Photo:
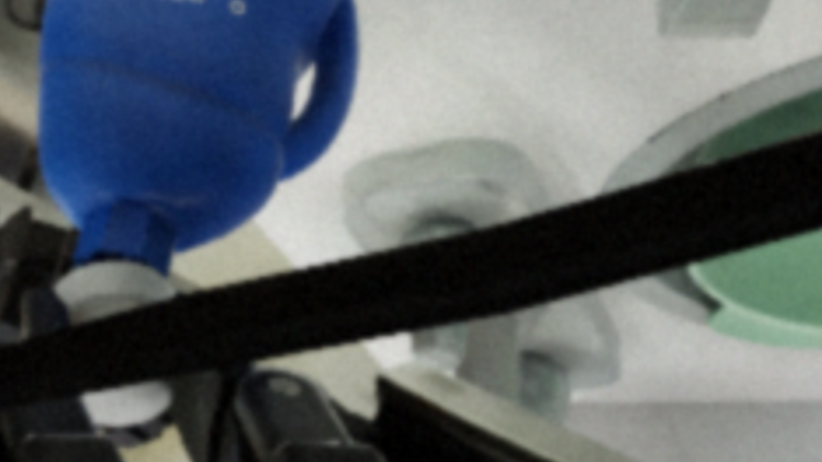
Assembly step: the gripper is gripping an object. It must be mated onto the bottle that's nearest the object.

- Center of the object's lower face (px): [111, 299]
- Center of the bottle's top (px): [119, 276]
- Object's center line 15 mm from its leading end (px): [118, 362]
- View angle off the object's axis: 52.9°
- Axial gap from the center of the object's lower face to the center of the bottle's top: 4.3 mm
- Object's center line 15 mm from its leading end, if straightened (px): [95, 367]
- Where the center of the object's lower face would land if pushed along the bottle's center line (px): [116, 281]
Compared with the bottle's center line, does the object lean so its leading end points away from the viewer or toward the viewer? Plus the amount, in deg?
Away, 12.2°
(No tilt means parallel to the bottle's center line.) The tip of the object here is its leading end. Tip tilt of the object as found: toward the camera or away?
As found, the tip is tilted 12.2° away from the camera.
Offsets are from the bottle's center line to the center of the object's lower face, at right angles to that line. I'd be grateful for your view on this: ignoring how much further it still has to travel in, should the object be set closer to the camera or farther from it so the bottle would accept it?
closer
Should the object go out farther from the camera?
No
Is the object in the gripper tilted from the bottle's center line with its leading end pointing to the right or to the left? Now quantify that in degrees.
Left, 15.1°
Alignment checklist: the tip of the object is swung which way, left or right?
left
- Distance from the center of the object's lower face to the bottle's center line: 2.3 mm
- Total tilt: 19.3°
